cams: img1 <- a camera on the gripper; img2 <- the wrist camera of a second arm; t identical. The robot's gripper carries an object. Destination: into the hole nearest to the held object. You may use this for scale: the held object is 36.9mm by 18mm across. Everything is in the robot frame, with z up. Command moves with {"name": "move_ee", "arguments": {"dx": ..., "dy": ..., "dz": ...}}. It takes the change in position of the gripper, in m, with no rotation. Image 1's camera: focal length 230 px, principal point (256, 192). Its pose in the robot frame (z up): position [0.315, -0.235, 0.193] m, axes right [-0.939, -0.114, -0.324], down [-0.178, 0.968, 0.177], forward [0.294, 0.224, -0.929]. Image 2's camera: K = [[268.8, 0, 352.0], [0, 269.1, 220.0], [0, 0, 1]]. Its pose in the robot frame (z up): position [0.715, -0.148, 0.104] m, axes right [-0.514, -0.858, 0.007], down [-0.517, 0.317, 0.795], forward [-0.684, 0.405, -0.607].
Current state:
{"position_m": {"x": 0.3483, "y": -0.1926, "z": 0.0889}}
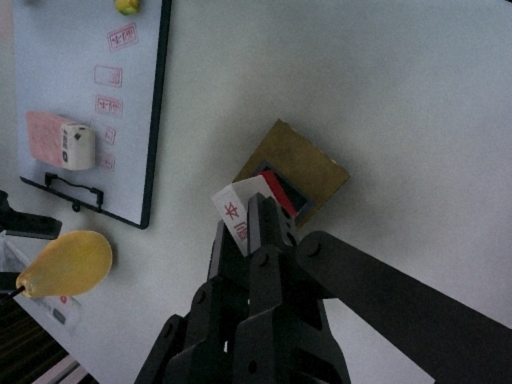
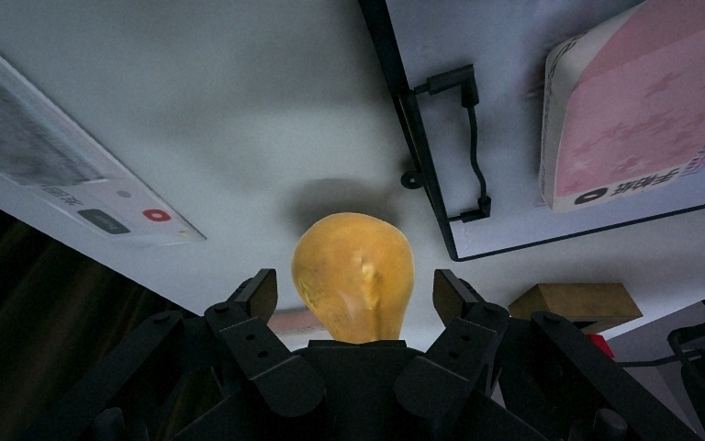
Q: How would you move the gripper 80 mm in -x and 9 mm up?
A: {"name": "move_ee", "arguments": {"dx": -0.0800, "dy": 0.0000, "dz": 0.0090}}
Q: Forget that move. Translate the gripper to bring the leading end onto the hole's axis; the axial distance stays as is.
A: {"name": "move_ee", "arguments": {"dx": -0.0003, "dy": -0.0003, "dz": 0.0000}}
